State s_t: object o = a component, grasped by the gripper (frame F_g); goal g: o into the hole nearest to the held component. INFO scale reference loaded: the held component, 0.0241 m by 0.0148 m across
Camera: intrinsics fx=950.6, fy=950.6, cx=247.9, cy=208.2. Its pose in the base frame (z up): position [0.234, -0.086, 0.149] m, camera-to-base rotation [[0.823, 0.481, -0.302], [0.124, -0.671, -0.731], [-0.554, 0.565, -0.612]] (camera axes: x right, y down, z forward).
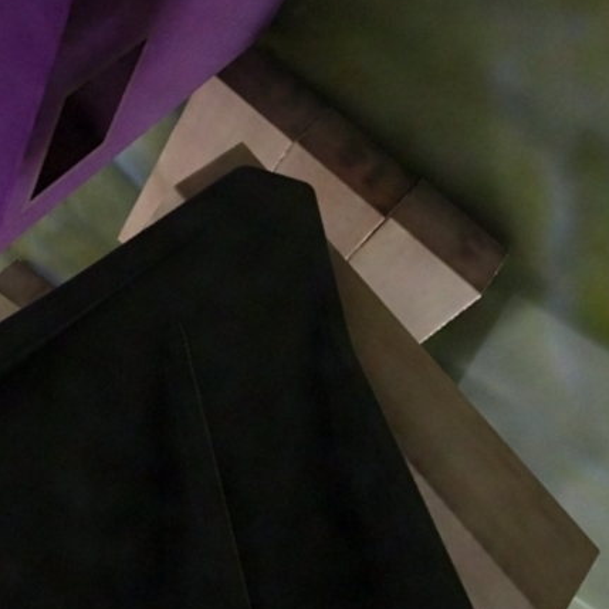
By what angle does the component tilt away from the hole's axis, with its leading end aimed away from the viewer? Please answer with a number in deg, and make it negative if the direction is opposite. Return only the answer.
1
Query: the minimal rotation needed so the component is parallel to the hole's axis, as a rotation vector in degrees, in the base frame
[2, 7, 4]
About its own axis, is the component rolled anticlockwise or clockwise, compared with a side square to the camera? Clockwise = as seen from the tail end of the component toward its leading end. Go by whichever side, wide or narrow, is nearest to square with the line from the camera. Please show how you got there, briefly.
Across its leading end, its midline runs from (142, 226) to (210, 181)
Square to the camera, that would run from (139, 235) to (215, 170)
So it's rolled about 36° clockwise
=> Clockwise
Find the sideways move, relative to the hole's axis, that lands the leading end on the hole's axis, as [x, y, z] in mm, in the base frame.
[0.1, 0.2, 0.0]
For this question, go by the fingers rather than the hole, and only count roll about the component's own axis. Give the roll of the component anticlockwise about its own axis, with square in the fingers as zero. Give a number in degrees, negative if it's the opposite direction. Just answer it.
5
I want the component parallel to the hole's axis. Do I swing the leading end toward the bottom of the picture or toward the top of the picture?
Down
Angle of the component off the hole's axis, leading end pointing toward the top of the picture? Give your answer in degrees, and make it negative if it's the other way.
8
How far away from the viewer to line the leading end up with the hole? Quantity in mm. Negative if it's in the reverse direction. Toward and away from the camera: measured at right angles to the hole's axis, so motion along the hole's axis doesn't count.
-0.2
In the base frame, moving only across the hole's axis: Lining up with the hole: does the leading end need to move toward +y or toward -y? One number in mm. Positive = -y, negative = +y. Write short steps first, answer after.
Move toward the bottom of the picture ≈ -0.2 mm, along [-0.17, -0.55, 0.82]
Move away from the viewer ≈ -0.2 mm, along [-0.23, -0.78, -0.58]
y: -0.2 × -0.55 + -0.2 × -0.78 = 0.3 mm
=> -0.3
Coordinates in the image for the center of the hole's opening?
(86, 122)
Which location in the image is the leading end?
(177, 203)
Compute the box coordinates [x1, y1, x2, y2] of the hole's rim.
[29, 37, 148, 202]
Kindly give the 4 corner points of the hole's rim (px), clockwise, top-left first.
(66, 97), (148, 37), (103, 143), (29, 202)
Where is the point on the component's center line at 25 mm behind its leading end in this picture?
(288, 332)
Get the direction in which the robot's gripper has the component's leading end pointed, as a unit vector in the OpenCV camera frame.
[-0.65, -0.75, 0.10]
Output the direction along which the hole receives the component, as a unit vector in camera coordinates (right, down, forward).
[-0.75, -0.65, 0.08]
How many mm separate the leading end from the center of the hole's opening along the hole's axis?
18.2 mm
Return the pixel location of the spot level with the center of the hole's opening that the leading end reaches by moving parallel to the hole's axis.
(86, 123)
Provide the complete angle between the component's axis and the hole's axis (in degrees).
8
